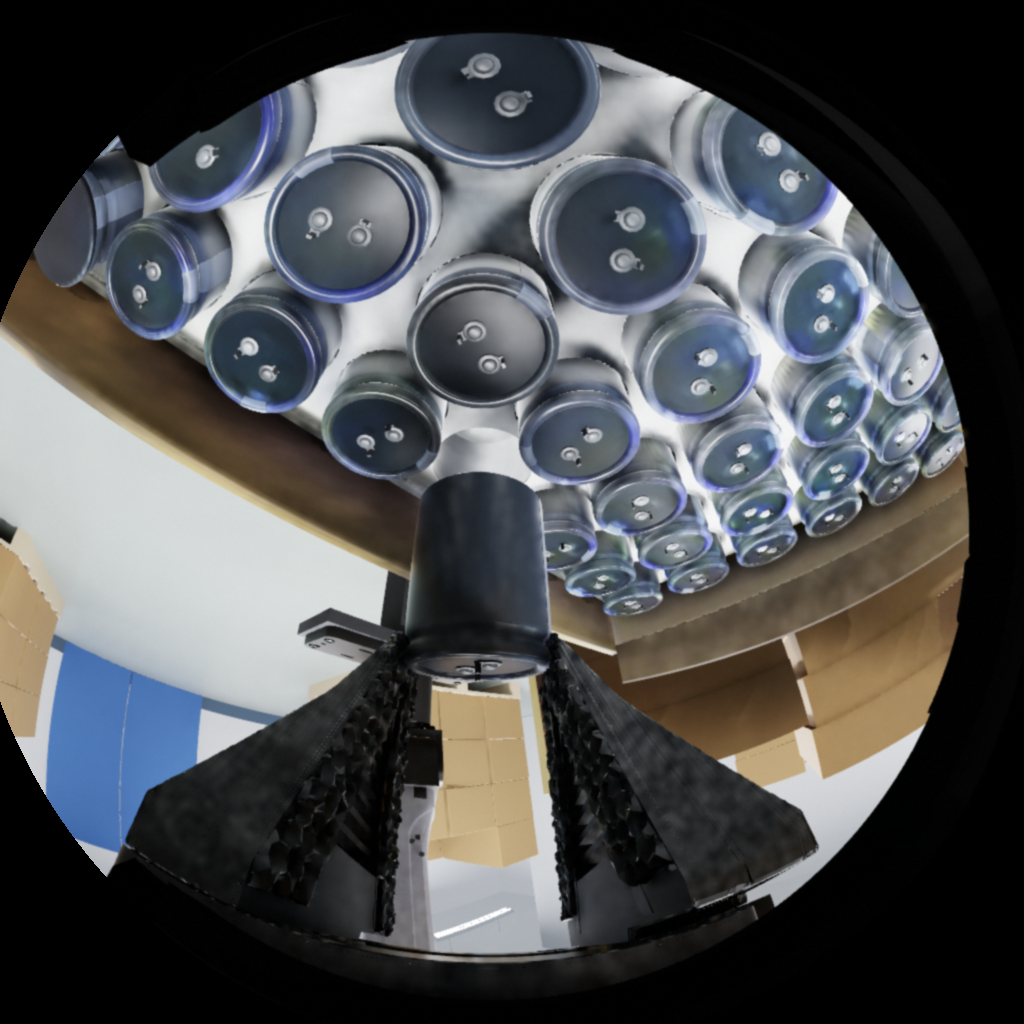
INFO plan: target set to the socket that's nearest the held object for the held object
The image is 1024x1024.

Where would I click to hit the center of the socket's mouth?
(482, 465)
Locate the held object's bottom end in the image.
(480, 508)
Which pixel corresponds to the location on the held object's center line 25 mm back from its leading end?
(478, 582)
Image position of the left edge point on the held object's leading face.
(419, 506)
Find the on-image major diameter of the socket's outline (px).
99
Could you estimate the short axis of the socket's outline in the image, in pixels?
68
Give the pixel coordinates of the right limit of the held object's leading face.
(540, 510)
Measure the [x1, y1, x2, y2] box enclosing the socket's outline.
[433, 428, 532, 496]
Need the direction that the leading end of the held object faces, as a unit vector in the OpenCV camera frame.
[-0.03, -0.83, 0.56]
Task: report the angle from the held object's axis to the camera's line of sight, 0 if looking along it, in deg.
55
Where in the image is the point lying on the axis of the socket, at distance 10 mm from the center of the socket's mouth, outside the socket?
(481, 485)
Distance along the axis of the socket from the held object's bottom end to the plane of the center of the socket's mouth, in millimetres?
32 mm
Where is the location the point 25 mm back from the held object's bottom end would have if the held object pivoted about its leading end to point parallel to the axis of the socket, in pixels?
(478, 580)
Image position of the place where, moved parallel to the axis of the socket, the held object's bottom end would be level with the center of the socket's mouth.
(483, 439)
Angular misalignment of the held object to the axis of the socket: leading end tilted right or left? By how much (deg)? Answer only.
0 degrees
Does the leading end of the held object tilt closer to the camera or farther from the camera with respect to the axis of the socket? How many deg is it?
2 degrees closer
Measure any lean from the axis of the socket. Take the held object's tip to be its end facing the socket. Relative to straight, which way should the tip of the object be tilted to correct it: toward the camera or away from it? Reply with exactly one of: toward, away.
away
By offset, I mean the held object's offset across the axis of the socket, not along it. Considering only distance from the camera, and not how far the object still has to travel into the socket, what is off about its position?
It is too close to the camera
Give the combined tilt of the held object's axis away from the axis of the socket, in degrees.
2
